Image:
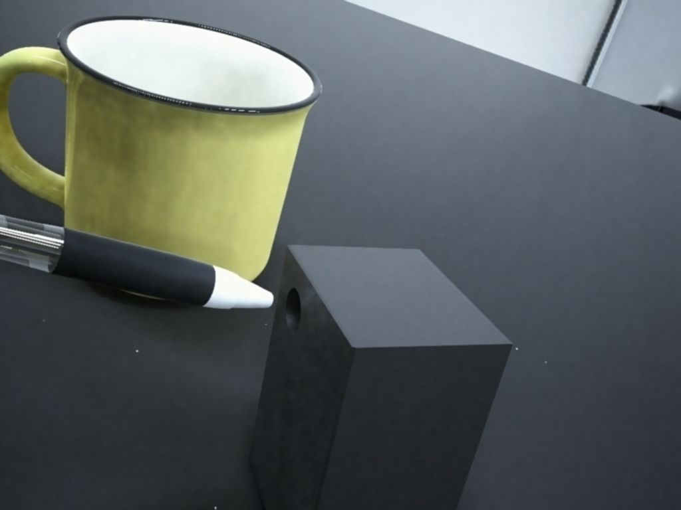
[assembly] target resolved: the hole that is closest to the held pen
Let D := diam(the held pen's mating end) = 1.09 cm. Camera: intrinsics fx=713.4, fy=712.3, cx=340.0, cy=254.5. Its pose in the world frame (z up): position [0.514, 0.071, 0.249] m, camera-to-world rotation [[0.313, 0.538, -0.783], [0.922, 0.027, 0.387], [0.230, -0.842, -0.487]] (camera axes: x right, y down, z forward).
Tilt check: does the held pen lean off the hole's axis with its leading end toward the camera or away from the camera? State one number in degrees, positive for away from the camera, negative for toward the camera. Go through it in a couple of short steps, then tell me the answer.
If it were straight, the held pen would be seen about 73° from end-on
It's seen about 61° from end-on
Its tail end leans 73 - 61 = 12° toward the camera, so its leading end points away from the camera
Answer: 12
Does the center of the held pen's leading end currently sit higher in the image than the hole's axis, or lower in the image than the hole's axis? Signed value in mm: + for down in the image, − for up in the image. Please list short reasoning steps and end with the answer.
Leading end at (269, 300), hole at (293, 310)
Gap along the axis ≈ 6.5 mm
Pushed straight in, it lands at (293, 300)
Its miss has a component of 10.1 px up in the image
Scale that way ≈ 3.84 px/mm
Offset = 10.1 / 3.84 = 2.6 mm
Answer: -2.6
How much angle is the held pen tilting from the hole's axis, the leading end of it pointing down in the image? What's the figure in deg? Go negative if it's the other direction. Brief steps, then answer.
Leading end at (269, 300)
50 mm back along its center line: (74, 254)
If it were straight, that would be at (61, 299)
The difference has a component of 44.0 px up in the image
At about 4.46 px/mm, that's 44.0 / 4.46 = 9.9 mm
Its tail end leans asin(9.9 / 50) = 11° that way, so its leading end points down in the image
Answer: 11
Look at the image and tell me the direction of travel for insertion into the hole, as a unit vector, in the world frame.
[0.00, 1.00, 0.00]
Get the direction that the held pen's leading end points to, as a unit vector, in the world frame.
[-0.06, 0.96, -0.29]
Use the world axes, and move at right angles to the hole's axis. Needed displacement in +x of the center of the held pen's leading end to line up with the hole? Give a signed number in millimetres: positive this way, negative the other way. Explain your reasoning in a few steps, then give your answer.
Move down in the image ≈ 2.6 mm, along [0.59, 0.00, -0.81]
Move away from the camera ≈ 0.6 mm, along [-0.81, 0.00, -0.59]
x: 2.6 × 0.59 + 0.6 × -0.81 = 1.0 mm
Answer: 1.0
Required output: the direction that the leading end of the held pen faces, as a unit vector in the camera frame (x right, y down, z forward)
[0.80, 0.24, 0.56]
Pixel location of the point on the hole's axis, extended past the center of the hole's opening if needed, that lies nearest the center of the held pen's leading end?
(269, 310)
